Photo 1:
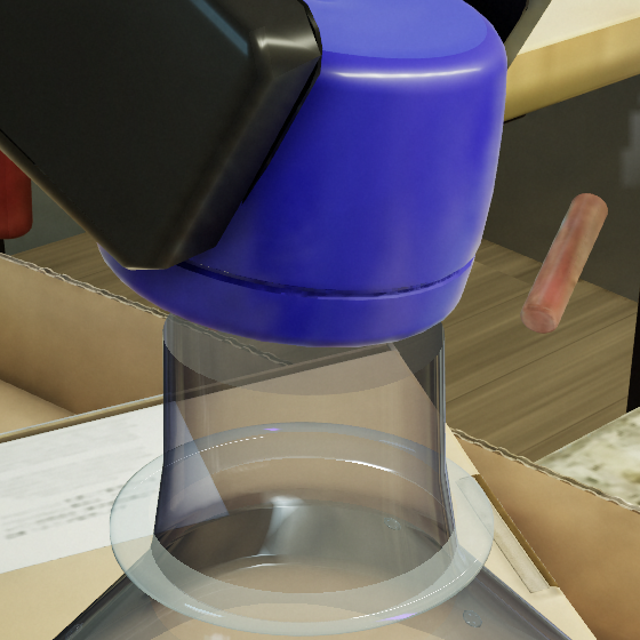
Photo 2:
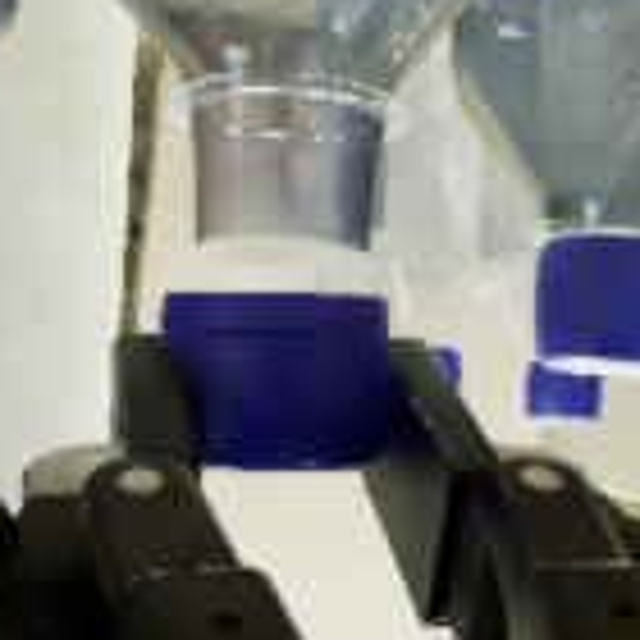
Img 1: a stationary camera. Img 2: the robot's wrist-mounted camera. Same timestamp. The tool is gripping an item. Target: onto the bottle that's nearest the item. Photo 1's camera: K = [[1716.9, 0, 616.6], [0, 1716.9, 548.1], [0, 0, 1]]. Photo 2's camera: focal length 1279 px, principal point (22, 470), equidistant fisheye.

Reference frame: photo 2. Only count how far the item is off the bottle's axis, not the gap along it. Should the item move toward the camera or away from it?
away
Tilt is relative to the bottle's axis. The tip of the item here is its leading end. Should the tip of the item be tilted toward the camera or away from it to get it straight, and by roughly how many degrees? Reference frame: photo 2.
Away from the camera, 7°
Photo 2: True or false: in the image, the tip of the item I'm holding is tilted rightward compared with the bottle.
False
